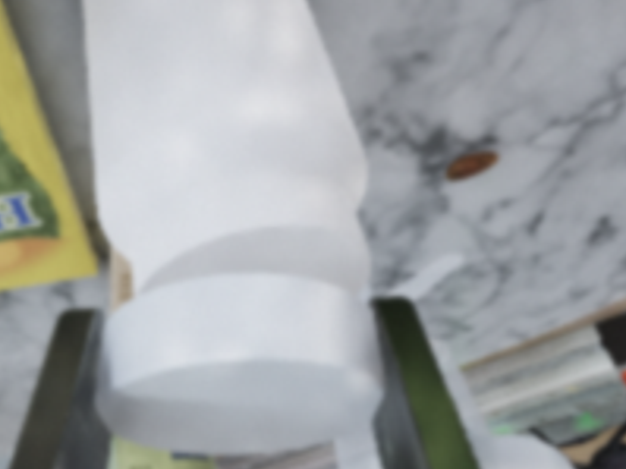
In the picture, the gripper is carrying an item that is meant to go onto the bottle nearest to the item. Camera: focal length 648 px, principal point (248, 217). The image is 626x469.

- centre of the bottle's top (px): (255, 294)
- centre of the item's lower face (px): (240, 341)
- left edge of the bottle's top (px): (138, 319)
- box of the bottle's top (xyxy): [135, 225, 372, 346]
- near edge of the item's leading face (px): (224, 273)
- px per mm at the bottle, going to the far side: 2.7
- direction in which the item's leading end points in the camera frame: [-0.05, -0.82, 0.57]
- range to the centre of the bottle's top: 11.3 cm
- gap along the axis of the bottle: 6 mm
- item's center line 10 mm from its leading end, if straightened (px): (251, 397)
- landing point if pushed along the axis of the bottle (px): (234, 309)
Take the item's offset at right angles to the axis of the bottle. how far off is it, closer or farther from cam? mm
farther, 4 mm
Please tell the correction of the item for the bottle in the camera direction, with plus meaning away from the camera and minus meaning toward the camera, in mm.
-4 mm
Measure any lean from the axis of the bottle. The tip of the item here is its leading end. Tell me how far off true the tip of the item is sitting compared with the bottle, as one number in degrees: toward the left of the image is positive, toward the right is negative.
-8°
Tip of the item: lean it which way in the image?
Left
